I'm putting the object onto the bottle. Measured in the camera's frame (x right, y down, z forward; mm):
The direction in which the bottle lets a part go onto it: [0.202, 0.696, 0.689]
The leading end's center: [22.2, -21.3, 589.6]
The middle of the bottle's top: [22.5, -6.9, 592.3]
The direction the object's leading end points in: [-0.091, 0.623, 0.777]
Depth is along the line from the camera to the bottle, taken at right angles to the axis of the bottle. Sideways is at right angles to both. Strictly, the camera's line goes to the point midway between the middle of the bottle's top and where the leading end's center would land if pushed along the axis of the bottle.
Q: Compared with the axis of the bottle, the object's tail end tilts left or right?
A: right
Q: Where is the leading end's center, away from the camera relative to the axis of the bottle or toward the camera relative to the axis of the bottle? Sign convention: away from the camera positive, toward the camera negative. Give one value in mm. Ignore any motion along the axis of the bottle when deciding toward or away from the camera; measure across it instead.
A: +7.9
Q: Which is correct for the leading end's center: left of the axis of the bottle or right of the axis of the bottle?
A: right
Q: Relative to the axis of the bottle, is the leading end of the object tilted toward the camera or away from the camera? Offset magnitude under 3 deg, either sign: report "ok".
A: away
